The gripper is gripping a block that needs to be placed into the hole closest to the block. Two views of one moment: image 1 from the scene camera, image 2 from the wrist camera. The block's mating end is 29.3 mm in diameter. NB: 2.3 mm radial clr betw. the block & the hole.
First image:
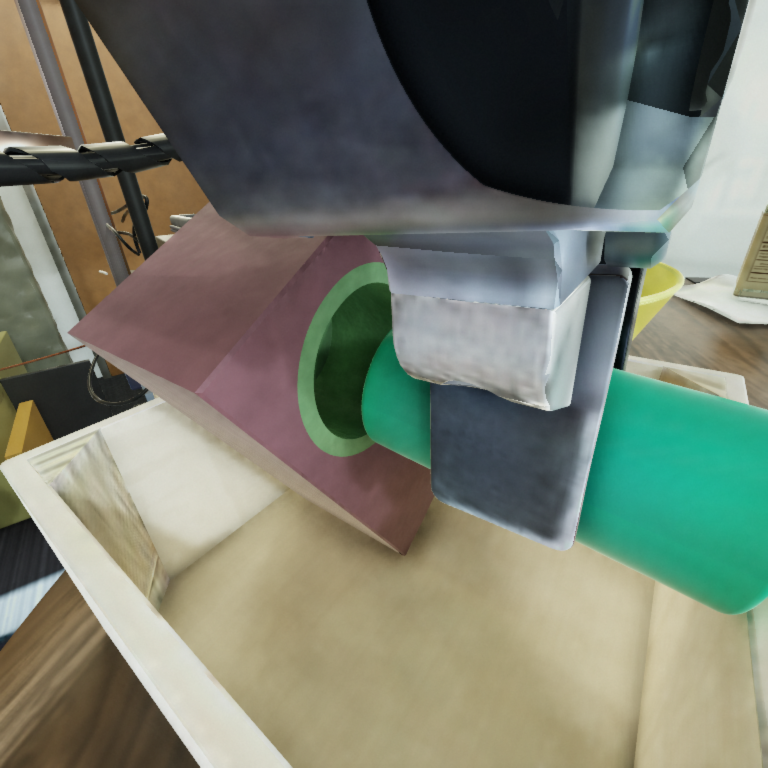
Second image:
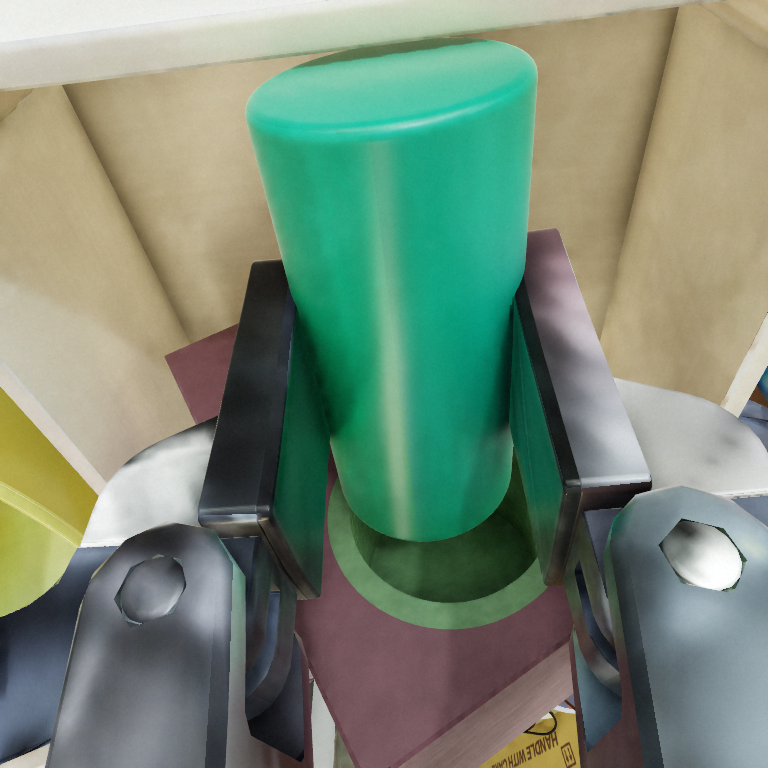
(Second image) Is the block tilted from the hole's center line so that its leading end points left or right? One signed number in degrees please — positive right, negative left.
1
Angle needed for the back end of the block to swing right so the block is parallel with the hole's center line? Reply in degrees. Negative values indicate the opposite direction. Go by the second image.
1
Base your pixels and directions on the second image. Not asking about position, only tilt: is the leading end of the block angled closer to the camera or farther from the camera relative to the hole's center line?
closer
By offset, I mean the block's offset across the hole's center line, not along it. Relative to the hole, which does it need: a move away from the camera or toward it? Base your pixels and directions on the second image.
toward
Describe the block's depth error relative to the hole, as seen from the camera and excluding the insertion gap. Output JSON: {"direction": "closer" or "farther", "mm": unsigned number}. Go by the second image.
{"direction": "farther", "mm": 4.0}
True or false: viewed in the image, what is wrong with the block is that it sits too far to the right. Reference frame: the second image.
False
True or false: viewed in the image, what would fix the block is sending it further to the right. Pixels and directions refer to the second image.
True
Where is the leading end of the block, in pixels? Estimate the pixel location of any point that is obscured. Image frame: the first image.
(399, 379)
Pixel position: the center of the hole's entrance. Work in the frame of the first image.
(370, 363)
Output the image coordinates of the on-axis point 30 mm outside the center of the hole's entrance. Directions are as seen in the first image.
(508, 401)
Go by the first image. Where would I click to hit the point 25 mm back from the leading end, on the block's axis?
(511, 419)
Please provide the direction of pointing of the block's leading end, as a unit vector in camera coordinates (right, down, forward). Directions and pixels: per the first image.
[-0.82, -0.30, 0.49]
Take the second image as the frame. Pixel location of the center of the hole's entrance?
(447, 504)
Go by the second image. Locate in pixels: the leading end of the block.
(424, 469)
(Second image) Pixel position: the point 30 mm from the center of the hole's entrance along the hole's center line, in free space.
(441, 386)
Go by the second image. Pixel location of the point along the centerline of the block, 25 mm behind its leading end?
(410, 357)
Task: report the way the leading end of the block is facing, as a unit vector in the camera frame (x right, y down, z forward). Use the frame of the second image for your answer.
[0.13, 0.73, 0.67]
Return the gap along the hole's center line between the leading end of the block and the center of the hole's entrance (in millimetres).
5.0
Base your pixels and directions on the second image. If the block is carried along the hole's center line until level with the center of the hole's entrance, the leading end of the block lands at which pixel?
(426, 485)
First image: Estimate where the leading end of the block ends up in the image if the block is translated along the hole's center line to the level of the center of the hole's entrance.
(380, 374)
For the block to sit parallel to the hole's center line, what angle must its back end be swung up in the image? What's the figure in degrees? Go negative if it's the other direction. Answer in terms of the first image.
3
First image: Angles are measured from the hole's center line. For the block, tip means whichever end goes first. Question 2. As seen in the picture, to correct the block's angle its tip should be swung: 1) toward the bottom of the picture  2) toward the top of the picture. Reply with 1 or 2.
1
